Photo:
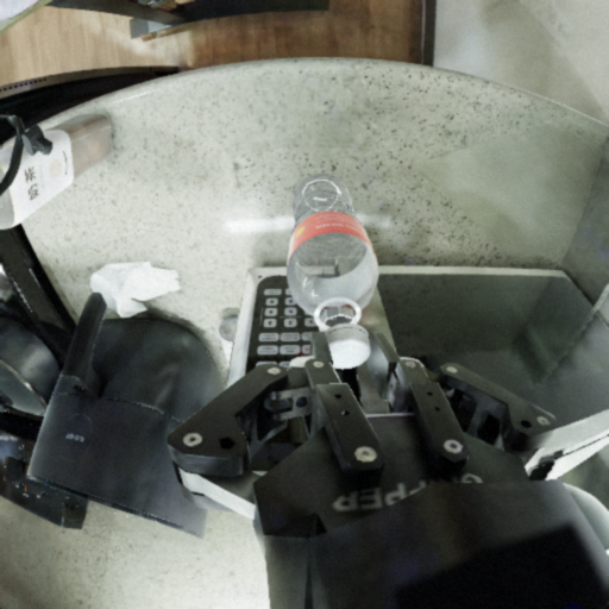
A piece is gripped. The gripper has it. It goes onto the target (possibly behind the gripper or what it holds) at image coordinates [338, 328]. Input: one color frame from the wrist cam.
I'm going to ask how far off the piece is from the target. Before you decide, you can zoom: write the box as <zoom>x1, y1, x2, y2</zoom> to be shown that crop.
<zoom>280, 270, 400, 390</zoom>
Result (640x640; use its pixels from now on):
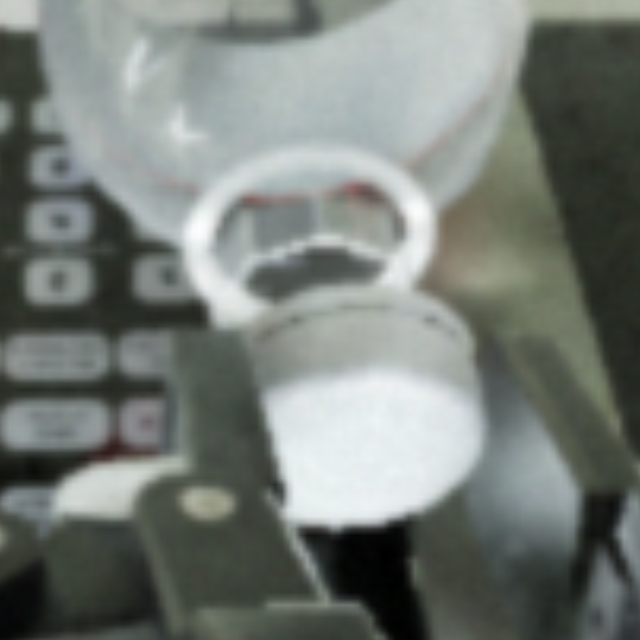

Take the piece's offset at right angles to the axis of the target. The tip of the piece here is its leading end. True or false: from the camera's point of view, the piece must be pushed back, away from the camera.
False

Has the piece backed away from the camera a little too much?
Yes

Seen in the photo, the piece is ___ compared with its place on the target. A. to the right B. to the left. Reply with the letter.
A

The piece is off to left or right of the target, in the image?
Right
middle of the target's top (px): [315, 310]
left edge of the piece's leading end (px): [216, 388]
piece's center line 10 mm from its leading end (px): [356, 443]
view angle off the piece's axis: 50°
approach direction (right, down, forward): [-0.02, -0.67, 0.74]
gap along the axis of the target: 7 mm
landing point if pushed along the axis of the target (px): [339, 325]
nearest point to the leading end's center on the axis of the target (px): [321, 356]
